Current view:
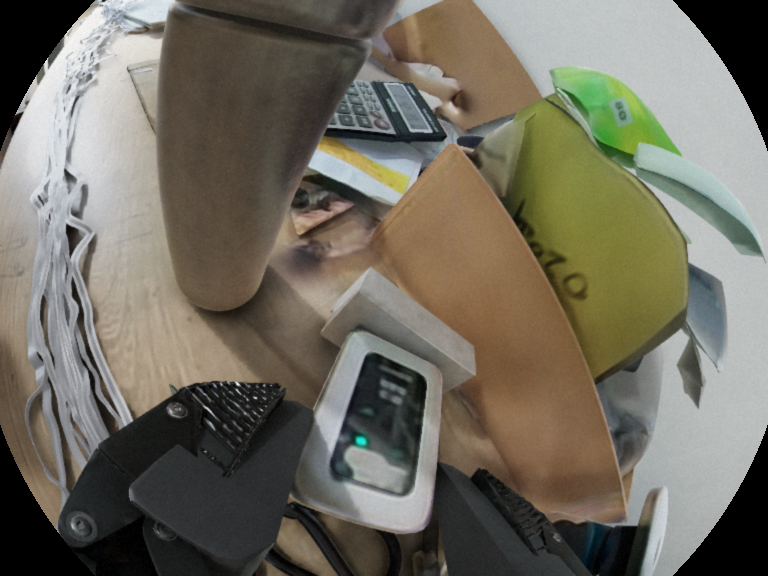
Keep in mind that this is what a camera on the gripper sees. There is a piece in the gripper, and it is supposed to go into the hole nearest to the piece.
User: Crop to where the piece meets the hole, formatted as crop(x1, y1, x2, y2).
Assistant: crop(270, 240, 580, 550)
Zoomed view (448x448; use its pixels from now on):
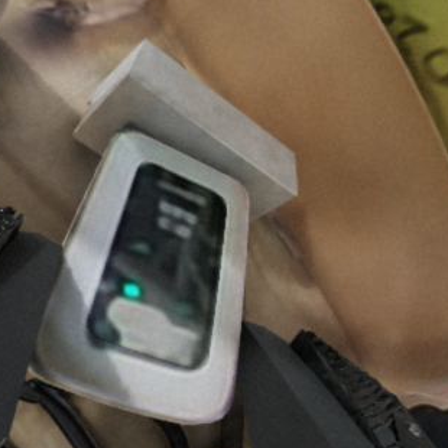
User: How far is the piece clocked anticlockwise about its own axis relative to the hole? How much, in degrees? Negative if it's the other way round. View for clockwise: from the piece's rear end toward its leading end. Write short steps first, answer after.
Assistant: Across its leading end, its midline runs from (125, 136) to (232, 188)
Matched to the hole, that would run from (131, 129) to (225, 193)
So it's rolled about 11° anticlockwise
So: 11
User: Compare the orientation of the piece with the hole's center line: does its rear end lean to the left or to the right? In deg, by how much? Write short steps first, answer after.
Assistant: Leading end at (180, 163)
50 mm back along its center line: (155, 268)
If it were straight, that would be at (156, 269)
The difference has a component of 0.9 px to the left
At about 3.08 px/mm, that's 0.9 / 3.08 = 0.3 mm
Its rear end leans asin(0.3 / 50) = 0° that way
So: 0°
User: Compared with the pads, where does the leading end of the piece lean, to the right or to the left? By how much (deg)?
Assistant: Left, 1°
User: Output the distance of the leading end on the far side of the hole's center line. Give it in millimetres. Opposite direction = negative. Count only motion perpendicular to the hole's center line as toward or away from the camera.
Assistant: -6.4
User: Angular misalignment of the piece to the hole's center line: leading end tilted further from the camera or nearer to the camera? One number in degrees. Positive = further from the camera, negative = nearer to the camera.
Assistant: 0
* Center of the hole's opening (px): (178, 172)
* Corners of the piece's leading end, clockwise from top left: (131, 125), (241, 179), (223, 197), (118, 146)
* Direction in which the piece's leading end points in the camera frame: [0.19, -0.53, 0.83]
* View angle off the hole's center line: 48°
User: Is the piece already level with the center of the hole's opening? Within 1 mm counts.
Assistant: Yes
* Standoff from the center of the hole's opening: 0.5 mm
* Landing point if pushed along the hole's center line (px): (180, 162)
